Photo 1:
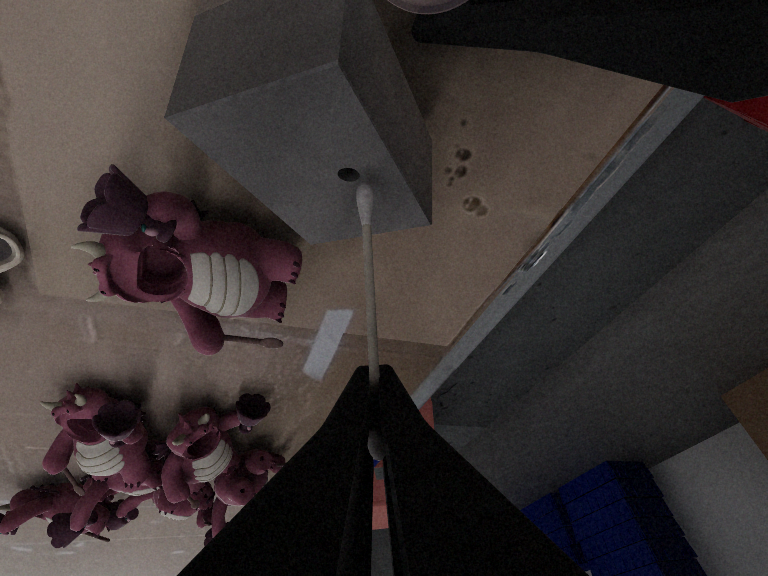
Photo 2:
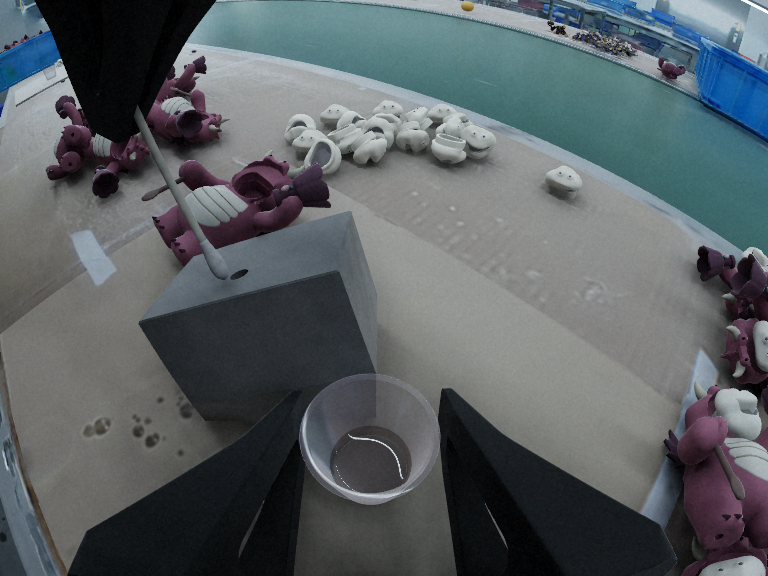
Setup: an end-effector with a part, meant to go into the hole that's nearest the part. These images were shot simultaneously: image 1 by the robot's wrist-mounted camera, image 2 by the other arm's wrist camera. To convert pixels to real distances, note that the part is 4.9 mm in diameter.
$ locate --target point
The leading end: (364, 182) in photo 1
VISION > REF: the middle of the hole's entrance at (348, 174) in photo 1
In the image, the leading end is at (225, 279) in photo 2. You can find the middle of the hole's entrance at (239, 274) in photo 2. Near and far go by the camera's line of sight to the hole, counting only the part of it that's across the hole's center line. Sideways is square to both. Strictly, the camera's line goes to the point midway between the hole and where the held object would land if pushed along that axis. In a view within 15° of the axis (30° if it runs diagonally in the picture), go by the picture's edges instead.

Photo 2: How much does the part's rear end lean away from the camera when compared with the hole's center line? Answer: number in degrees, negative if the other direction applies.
-3
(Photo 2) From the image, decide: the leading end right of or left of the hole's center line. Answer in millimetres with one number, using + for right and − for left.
-4
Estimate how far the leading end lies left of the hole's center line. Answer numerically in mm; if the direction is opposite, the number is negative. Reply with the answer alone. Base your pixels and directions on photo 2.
4
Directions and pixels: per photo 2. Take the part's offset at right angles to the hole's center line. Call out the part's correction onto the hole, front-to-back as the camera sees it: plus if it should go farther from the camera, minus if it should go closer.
+2 mm
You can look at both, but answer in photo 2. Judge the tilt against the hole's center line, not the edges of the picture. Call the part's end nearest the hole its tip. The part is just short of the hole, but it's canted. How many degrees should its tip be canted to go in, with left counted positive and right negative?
+5°
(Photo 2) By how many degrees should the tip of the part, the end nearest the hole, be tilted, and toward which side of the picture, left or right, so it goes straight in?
5° to the left
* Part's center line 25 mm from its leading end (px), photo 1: (368, 263)
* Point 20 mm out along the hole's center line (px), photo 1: (343, 237)
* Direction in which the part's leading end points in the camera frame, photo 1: [-0.06, -0.93, 0.35]
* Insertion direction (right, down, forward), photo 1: [0.04, -0.93, 0.38]
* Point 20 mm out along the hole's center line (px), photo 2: (213, 215)
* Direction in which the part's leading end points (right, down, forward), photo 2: [0.31, 0.78, 0.55]
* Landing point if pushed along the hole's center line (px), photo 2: (227, 282)
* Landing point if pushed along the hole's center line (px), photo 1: (364, 178)
